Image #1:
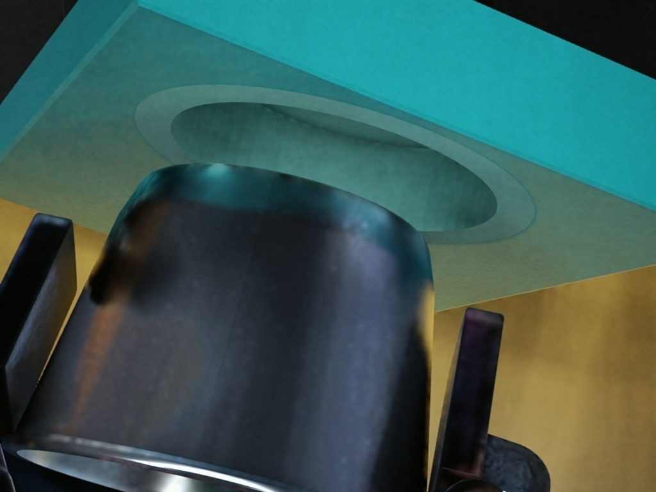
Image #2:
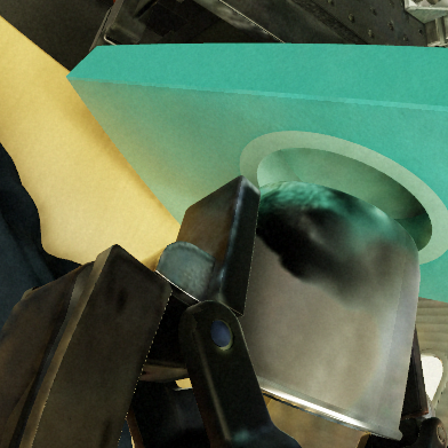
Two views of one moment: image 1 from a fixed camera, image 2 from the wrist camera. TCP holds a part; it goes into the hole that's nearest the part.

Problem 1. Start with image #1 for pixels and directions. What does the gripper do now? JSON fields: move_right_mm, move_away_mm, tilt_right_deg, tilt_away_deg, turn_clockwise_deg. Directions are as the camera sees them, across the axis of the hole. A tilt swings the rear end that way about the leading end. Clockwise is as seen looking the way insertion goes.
{"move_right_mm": 6.7, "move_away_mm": 7.1, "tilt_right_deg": -1, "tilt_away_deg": 1, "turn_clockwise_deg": 0}
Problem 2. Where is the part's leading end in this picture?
(286, 215)
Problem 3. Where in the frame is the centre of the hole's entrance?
(332, 172)
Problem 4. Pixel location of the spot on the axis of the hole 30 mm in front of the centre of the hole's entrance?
(295, 314)
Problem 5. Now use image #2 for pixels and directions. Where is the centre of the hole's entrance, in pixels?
(340, 210)
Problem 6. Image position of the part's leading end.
(333, 231)
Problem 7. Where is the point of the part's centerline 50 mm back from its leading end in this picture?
(270, 375)
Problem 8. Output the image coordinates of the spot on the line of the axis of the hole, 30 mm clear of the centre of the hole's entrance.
(307, 283)
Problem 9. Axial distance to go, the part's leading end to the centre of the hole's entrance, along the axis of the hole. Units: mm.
13.1 mm
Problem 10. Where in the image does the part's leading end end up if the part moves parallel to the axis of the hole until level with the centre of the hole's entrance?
(347, 199)
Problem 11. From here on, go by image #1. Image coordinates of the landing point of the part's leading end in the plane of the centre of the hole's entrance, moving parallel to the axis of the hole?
(303, 153)
